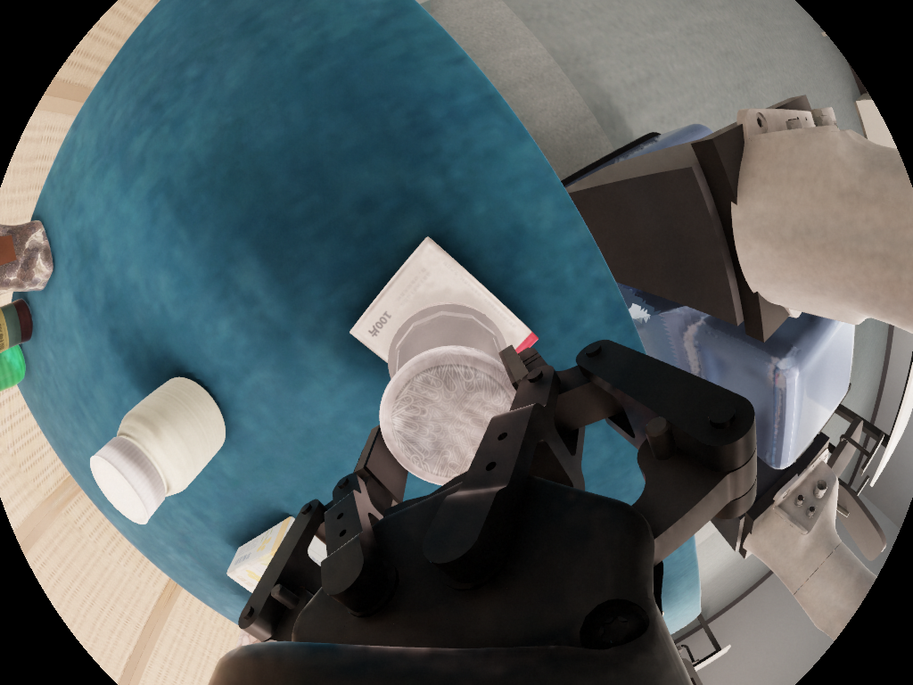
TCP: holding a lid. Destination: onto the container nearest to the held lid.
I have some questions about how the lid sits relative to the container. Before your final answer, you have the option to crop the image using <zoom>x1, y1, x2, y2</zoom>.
<zoom>320, 300, 620, 600</zoom>
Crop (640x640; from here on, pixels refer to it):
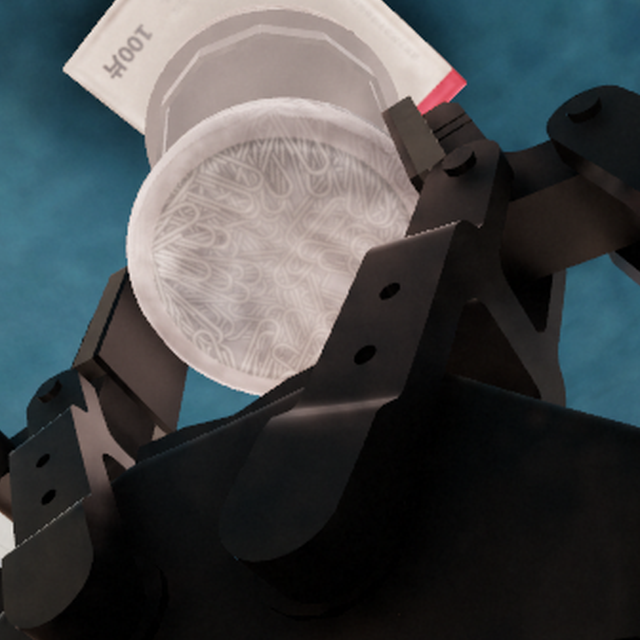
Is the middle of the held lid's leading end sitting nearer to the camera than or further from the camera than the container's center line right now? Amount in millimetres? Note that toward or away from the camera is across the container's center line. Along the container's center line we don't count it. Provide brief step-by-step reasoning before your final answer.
Leading end at (287, 248), container at (276, 150)
Gap along the axis ≈ 24.6 mm
Pushed straight on, it lands at (280, 194)
Its miss has a component of 43.3 px further from the camera
Scale that way ≈ 3.9 px/mm
Offset = 43.3 / 3.9 = 11.1 mm
Answer: further, 11.1 mm
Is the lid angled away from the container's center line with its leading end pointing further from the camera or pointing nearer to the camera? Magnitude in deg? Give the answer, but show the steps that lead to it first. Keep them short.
Leading end at (287, 248)
10 mm back along its center line: (284, 268)
If it were straight, that would be at (291, 274)
The difference has a component of 6.8 px nearer to the camera
At about 4.34 px/mm, that's 6.8 / 4.34 = 1.6 mm
Its tail end leans asin(1.6 / 10) = 9° that way, so its leading end points further from the camera
Answer: further, 9°
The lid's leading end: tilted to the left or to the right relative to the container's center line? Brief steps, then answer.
Leading end at (287, 248)
10 mm back along its center line: (284, 268)
If it were straight, that would be at (291, 274)
The difference has a component of 5.6 px to the left
At about 5.26 px/mm, that's 5.6 / 5.26 = 1.1 mm
Its tail end leans asin(1.1 / 10) = 6° that way, so its leading end points to the right
Answer: right
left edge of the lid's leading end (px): (140, 258)
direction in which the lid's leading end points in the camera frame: [0.05, -0.18, 0.98]
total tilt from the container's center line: 11°
